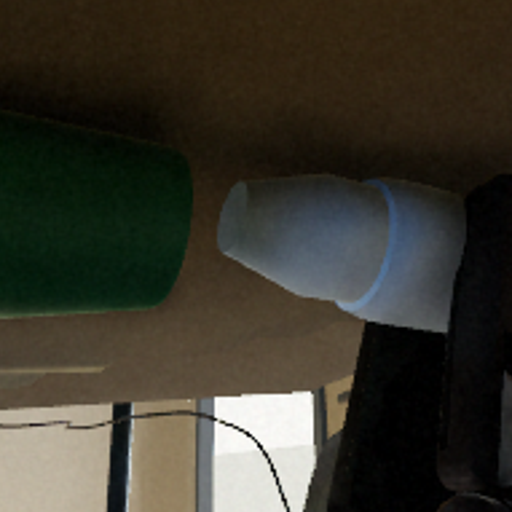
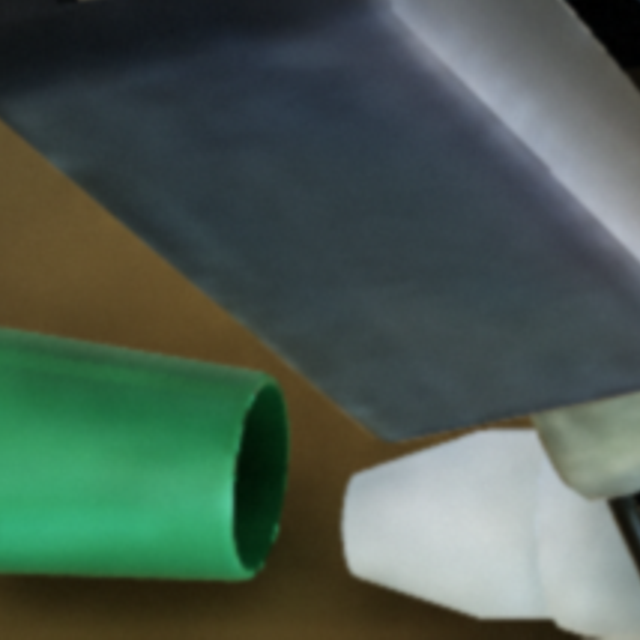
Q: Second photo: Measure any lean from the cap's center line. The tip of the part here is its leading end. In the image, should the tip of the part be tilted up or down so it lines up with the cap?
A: up
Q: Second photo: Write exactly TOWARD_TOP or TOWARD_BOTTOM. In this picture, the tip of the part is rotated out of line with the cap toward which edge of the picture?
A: TOWARD_BOTTOM
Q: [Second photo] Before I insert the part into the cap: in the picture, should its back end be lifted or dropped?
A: Dropped
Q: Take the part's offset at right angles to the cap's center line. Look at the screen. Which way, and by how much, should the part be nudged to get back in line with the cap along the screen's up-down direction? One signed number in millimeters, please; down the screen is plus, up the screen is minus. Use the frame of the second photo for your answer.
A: -2.9 mm
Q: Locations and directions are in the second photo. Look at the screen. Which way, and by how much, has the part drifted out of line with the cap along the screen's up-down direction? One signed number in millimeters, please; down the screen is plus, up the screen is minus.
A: +2.9 mm
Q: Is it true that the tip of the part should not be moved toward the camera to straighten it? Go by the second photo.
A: No
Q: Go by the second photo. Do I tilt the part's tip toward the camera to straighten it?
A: Yes.
